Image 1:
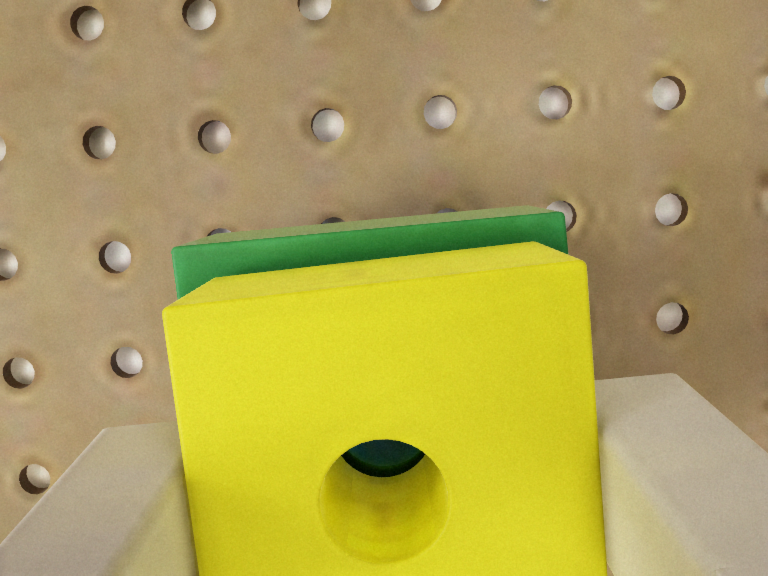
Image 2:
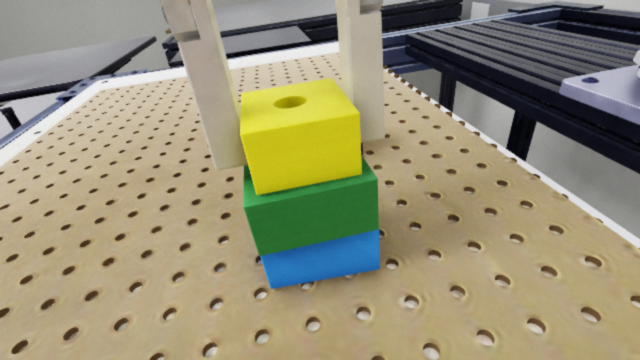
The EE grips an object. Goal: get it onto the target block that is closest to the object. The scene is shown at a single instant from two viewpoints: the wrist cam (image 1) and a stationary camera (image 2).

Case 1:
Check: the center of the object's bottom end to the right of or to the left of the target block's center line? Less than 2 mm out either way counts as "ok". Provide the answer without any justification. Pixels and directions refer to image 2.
ok
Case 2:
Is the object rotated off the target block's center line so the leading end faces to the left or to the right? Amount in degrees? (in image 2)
Left, 1 degree
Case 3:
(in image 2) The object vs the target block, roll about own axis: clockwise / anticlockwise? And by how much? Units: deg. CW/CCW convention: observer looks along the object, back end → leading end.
Anticlockwise, 1 degree
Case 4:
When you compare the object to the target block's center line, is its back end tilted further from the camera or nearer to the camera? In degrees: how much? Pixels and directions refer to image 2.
0 degrees
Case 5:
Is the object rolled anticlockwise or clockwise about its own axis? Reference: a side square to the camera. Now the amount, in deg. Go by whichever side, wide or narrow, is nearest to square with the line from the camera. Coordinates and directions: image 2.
Anticlockwise, 4 degrees
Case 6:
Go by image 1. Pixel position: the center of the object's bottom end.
(392, 428)
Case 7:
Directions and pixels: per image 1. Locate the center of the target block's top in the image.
(390, 426)
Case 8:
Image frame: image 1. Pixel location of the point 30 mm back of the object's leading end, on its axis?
(397, 502)
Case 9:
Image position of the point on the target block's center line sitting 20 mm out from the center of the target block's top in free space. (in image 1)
(390, 470)
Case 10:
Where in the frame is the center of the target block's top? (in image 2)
(301, 158)
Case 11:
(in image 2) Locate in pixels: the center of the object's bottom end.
(302, 157)
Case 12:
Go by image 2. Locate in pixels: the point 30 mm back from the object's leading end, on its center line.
(293, 101)
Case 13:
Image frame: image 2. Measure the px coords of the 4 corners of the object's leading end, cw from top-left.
(253, 143), (336, 128), (363, 174), (256, 195)
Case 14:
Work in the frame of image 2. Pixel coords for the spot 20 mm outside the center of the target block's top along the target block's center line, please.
(295, 123)
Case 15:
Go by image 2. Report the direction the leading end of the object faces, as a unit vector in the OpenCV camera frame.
[0.10, 0.82, 0.56]
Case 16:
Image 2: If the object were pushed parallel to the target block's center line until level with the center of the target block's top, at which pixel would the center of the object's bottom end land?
(302, 158)
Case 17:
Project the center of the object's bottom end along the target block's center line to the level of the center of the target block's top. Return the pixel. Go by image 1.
(392, 426)
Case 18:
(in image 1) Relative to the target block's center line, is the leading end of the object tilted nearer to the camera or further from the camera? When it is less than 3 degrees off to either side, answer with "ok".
ok
